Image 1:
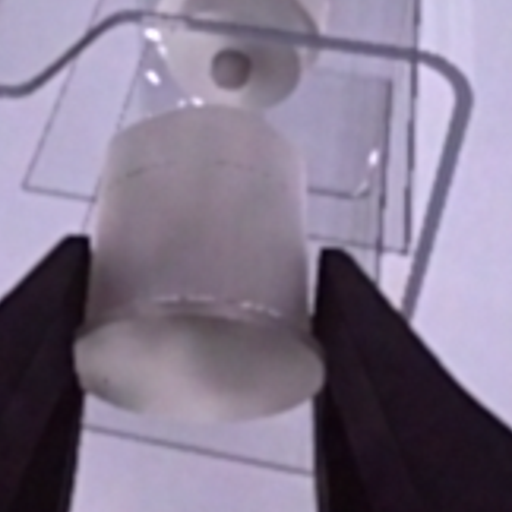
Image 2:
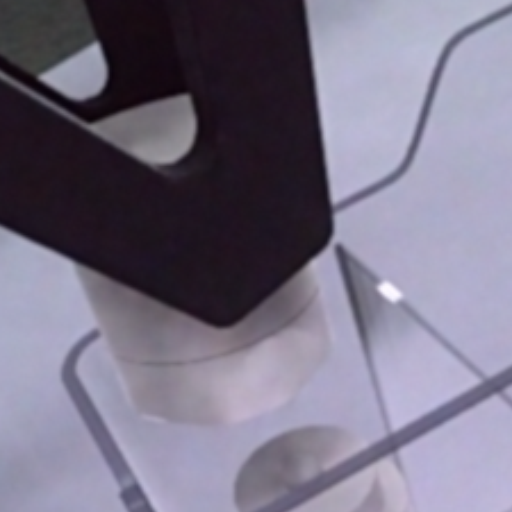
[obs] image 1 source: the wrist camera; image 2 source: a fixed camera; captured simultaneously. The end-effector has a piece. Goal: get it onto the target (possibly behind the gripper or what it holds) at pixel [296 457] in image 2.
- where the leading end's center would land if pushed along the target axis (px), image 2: [274, 469]

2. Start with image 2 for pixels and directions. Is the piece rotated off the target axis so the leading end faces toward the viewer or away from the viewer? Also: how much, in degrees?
10 degrees toward
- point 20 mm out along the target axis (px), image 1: [198, 196]

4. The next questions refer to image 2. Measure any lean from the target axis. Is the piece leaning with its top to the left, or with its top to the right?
Top to the right
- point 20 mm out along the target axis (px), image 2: [249, 338]

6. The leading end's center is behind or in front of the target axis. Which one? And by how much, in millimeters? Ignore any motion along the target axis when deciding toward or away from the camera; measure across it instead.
0.5 mm in front
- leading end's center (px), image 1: [203, 165]
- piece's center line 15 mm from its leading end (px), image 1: [199, 276]
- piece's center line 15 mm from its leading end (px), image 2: [190, 244]
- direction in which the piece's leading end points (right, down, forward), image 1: [0.06, -0.74, 0.67]
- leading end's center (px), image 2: [230, 366]
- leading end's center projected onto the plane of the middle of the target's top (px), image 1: [228, 66]
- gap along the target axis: 17.6 mm
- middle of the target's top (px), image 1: [227, 82]

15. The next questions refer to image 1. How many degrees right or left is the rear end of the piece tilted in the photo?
10° right.

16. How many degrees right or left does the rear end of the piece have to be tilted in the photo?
10° left.
